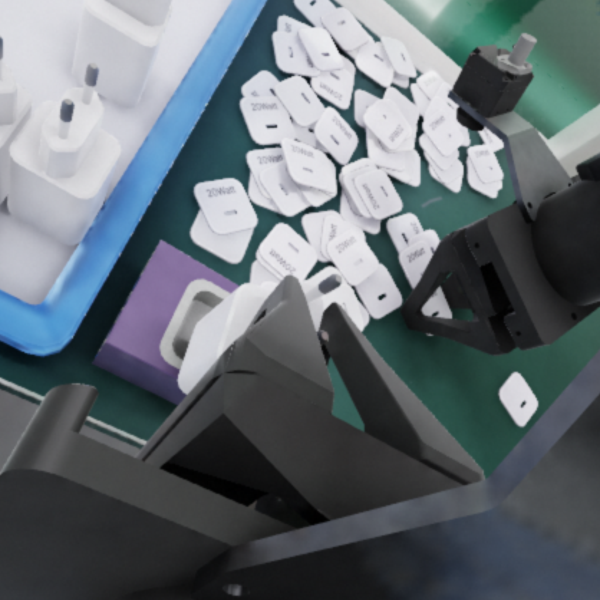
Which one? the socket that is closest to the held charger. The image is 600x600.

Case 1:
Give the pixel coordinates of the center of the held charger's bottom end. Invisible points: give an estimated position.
[223, 366]

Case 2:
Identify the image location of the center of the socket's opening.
[219, 336]

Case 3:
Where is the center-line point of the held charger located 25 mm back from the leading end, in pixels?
[249, 352]

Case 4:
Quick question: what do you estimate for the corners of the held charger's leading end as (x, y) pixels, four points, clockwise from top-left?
[198, 314], [269, 345], [248, 418], [172, 390]

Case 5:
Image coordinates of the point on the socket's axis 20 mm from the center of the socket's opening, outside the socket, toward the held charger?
[236, 323]

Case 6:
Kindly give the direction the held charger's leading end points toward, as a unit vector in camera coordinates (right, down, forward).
[-0.47, 0.21, 0.86]

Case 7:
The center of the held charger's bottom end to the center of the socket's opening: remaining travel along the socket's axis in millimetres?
17 mm

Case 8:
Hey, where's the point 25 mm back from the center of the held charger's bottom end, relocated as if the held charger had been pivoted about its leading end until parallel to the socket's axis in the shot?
[249, 350]

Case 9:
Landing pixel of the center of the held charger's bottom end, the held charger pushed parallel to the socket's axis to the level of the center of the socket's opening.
[209, 375]

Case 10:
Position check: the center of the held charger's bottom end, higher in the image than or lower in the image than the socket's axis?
Lower

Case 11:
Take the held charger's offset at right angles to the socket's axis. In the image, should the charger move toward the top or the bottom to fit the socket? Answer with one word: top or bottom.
top

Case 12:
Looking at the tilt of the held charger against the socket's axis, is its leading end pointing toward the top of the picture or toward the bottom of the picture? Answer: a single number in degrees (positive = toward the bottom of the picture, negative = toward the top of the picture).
-2

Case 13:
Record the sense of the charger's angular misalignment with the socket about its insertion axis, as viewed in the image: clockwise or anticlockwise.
anticlockwise

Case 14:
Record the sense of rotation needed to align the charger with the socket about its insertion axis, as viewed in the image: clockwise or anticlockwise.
clockwise
